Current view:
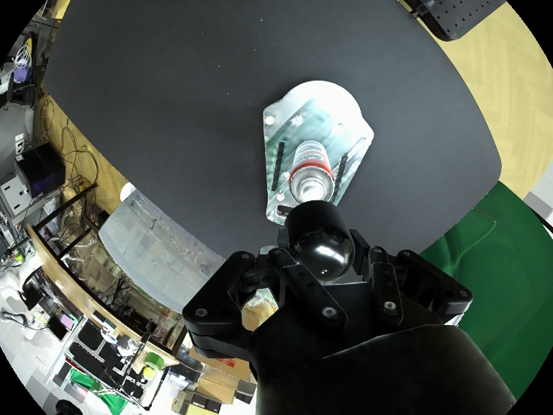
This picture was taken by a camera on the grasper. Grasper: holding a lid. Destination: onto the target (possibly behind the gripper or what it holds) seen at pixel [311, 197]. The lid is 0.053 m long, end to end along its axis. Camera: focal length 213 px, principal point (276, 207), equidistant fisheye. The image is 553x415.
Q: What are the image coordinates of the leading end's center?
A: (314, 226)

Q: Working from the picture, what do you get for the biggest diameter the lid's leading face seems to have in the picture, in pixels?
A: 61 px

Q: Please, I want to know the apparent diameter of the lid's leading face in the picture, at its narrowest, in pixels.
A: 49 px

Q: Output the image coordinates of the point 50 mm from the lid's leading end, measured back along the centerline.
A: (323, 269)

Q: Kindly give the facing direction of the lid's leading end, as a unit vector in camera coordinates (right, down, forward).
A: [0.02, -0.50, 0.86]

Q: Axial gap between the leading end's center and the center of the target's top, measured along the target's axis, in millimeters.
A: 39 mm

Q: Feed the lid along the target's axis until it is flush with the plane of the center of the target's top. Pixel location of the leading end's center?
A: (314, 205)

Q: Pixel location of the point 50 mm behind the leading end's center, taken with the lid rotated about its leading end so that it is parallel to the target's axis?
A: (314, 267)

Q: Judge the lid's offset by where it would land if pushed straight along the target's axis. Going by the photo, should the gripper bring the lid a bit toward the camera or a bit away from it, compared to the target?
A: A bit toward the camera, 9 mm.

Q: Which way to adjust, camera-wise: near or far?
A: Near.

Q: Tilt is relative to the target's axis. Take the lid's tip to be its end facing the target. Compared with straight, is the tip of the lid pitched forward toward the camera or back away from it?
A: The tip is pitched forward toward the camera.

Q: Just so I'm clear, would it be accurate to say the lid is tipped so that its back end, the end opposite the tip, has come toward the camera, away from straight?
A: No

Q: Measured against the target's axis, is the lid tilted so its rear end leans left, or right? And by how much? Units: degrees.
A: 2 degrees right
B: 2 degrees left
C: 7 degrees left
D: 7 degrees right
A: D

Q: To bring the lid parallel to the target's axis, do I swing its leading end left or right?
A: Right
